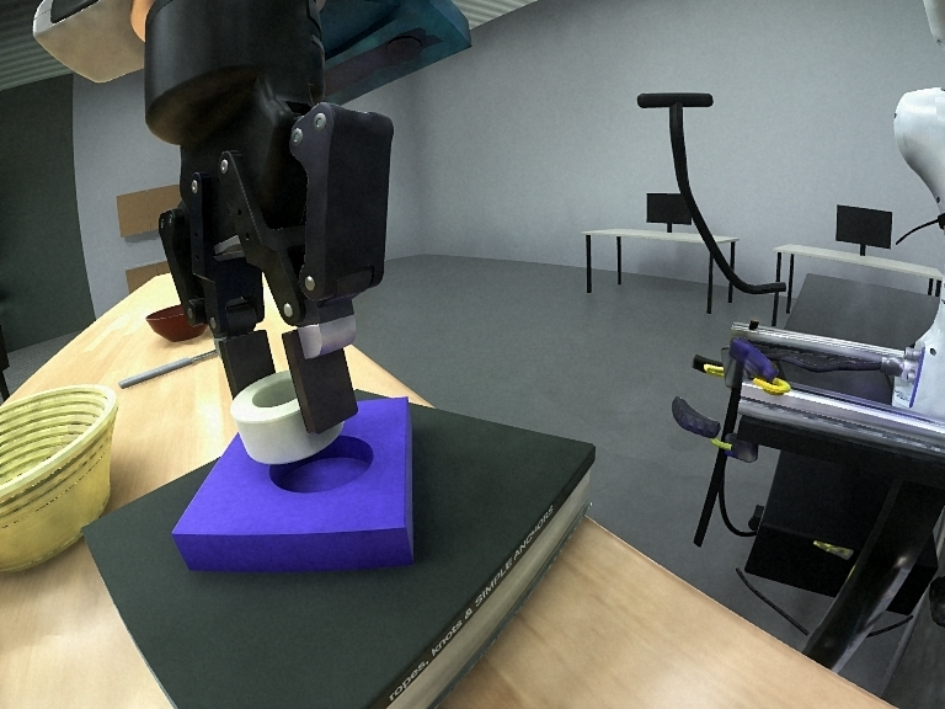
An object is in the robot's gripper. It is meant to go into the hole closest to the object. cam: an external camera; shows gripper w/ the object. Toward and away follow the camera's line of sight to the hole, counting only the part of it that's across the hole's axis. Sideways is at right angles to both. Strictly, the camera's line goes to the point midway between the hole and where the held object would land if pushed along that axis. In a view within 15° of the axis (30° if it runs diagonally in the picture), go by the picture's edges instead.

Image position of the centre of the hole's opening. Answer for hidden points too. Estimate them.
[320, 461]
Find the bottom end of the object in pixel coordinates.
[294, 433]
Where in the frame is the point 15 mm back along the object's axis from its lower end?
[283, 402]
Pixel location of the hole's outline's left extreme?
[268, 473]
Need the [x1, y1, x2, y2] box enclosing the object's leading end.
[247, 406, 344, 465]
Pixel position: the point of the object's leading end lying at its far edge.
[290, 411]
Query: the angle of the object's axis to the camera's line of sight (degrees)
62
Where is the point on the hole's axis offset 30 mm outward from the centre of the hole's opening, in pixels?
[305, 396]
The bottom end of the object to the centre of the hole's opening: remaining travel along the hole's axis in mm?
13.8 mm
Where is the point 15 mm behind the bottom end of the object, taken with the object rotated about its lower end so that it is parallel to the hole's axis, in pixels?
[287, 400]
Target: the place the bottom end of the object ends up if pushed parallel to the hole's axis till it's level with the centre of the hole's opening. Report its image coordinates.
[302, 461]
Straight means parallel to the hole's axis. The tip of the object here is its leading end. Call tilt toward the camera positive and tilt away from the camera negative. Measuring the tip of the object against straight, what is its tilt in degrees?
-3°
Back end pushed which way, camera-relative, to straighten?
Away from the camera.
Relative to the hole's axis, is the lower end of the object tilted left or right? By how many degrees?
6° right
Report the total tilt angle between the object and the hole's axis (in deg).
6
